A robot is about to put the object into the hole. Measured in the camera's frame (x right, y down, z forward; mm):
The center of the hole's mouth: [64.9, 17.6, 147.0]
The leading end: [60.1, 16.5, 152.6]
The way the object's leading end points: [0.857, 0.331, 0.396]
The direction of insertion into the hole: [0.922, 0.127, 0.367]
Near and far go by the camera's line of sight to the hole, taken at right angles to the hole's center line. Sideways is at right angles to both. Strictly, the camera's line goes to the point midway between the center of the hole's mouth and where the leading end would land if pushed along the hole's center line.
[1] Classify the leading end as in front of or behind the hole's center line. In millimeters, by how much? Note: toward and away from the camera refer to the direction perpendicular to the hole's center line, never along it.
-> Behind, 6.9 mm
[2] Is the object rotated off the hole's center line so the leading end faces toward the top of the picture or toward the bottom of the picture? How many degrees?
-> Down, 12.0 deg
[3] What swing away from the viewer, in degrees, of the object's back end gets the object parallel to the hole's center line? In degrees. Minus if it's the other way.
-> 3.3
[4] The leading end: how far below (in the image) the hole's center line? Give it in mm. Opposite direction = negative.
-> -1.0
